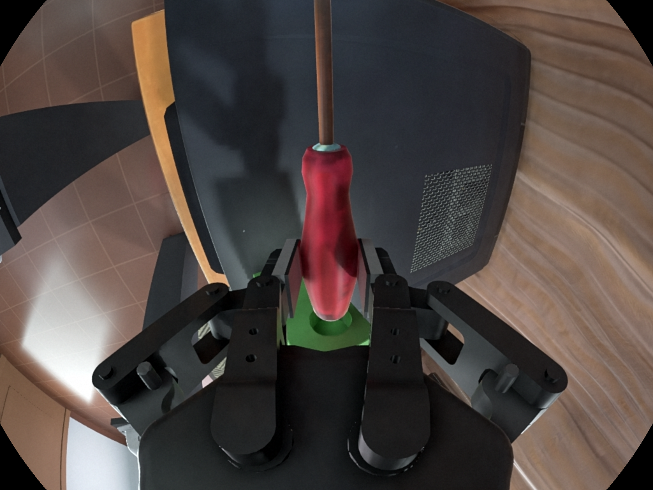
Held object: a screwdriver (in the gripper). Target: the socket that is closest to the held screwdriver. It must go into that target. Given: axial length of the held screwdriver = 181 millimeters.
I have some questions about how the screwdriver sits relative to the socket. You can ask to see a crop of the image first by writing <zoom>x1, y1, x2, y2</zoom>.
<zoom>220, 190, 450, 420</zoom>
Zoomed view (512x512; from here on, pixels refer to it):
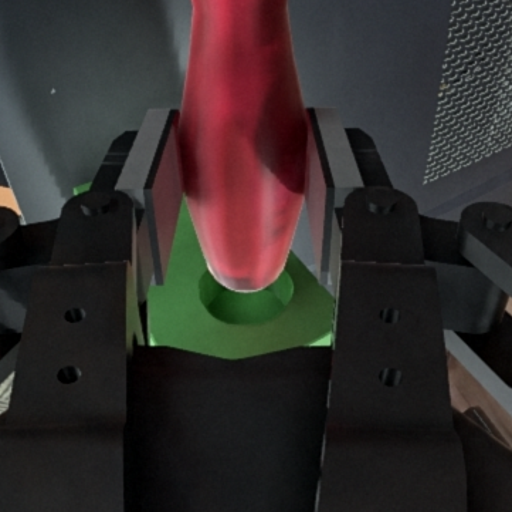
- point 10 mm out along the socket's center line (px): (244, 265)
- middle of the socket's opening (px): (245, 287)
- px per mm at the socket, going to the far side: 2.6
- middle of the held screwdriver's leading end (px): (246, 271)
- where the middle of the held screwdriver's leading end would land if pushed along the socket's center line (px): (247, 295)
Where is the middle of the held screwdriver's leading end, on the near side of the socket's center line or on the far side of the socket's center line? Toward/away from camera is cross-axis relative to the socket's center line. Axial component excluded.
near side
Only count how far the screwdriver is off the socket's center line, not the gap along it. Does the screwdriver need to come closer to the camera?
No.
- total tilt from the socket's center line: 1°
